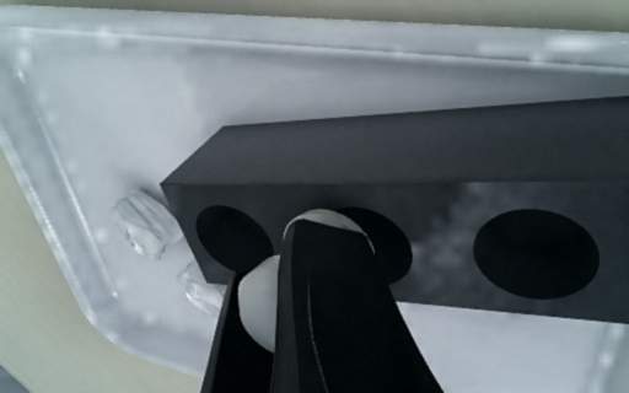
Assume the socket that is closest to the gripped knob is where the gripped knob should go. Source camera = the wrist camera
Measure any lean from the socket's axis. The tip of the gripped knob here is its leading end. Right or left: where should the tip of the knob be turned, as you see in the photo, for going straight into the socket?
left
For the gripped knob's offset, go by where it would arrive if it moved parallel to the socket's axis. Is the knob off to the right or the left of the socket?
It's off to the left.
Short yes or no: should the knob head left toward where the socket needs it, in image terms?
No
